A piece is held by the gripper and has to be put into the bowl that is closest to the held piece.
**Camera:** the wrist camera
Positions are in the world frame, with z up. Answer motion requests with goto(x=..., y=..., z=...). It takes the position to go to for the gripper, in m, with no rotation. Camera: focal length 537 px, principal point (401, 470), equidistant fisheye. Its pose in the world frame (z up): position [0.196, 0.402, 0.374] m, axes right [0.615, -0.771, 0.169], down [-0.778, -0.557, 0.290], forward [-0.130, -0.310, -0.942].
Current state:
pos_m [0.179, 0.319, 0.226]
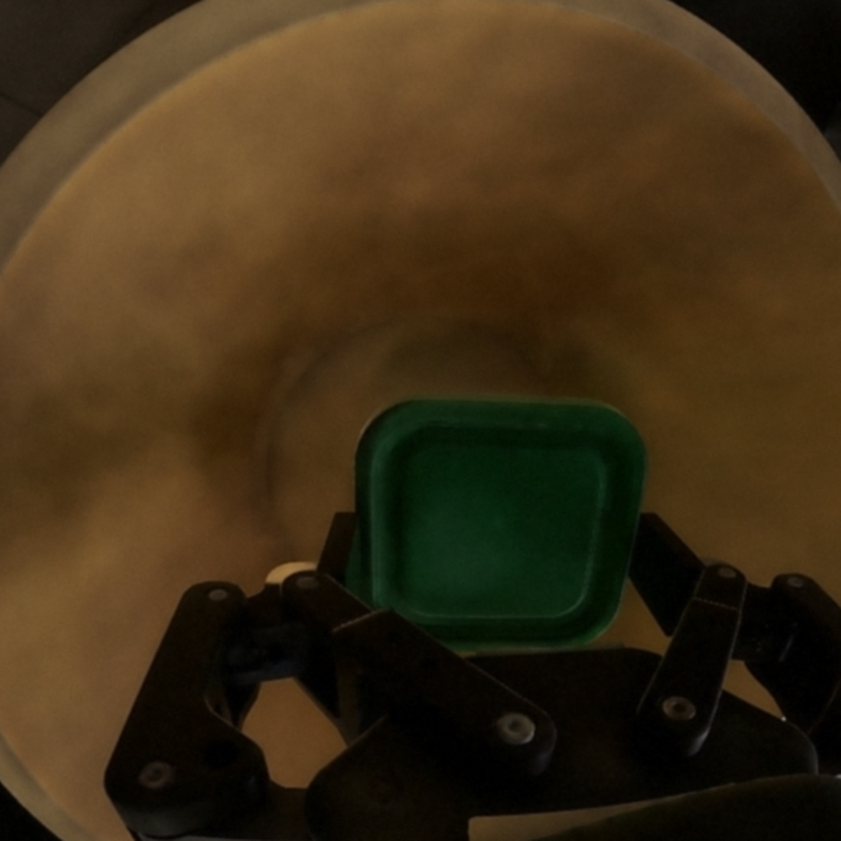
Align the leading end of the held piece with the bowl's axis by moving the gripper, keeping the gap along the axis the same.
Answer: goto(x=0.170, y=0.309, z=0.226)
